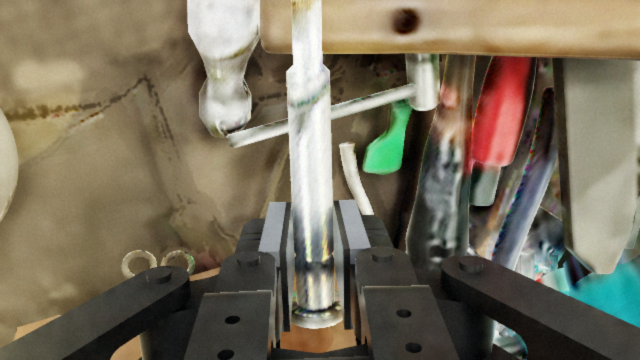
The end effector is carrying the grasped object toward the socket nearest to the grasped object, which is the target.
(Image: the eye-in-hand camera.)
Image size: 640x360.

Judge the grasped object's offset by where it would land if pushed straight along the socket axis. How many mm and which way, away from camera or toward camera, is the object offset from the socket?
6 mm away from the camera.

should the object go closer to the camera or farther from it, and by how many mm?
closer to the camera, 6 mm

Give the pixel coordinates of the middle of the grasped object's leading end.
[316, 313]

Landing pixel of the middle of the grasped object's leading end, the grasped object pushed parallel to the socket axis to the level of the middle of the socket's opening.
[317, 324]

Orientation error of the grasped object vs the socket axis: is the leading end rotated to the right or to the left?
left

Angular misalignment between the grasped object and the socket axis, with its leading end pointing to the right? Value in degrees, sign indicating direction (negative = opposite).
-6

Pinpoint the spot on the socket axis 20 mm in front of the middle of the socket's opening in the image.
[286, 282]

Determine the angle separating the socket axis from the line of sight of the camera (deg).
55°

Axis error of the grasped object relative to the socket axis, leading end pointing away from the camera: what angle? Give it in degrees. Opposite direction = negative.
-2

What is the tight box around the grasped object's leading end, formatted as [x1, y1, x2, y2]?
[285, 298, 346, 331]

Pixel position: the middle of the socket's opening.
[295, 339]

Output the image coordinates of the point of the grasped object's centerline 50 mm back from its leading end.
[310, 159]

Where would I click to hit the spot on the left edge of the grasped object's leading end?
[284, 316]

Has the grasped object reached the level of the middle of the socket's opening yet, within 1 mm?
no

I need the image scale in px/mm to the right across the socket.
3.3

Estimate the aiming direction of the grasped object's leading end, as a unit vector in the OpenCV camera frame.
[0.03, 0.96, 0.28]

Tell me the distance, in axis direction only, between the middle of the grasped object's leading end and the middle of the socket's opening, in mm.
4 mm
